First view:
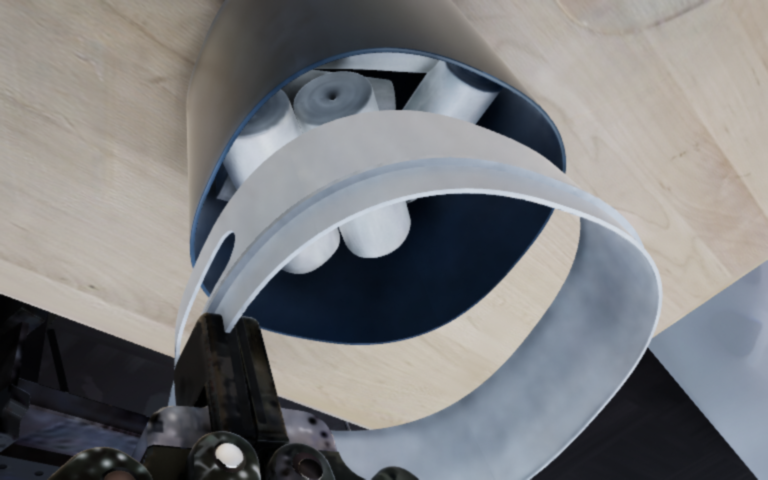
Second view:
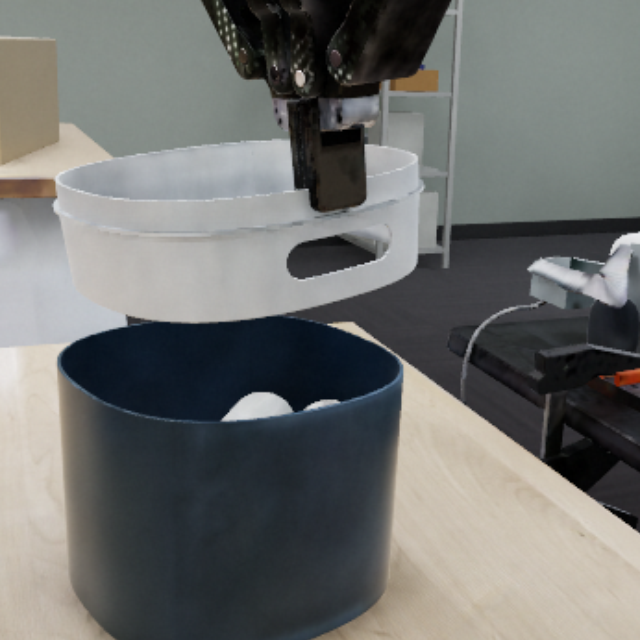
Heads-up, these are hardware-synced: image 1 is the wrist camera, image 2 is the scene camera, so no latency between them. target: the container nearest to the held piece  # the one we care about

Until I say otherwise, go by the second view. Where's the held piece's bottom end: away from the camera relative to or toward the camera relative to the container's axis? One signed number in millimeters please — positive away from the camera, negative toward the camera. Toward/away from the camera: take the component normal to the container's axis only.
-7.7

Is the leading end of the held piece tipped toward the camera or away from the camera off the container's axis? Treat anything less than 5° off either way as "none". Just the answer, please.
none

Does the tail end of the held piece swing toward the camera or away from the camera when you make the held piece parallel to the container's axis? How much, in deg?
Away, 3°
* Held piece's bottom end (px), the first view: (389, 300)
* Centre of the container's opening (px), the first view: (383, 223)
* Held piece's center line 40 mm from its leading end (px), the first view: (433, 395)
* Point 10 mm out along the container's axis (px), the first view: (390, 241)
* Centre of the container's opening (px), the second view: (231, 359)
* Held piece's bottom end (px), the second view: (245, 267)
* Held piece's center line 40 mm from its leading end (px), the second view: (236, 167)
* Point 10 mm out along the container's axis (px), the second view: (231, 336)
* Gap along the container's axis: 41.0 mm
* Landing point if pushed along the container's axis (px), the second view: (244, 365)
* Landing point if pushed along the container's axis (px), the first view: (361, 218)
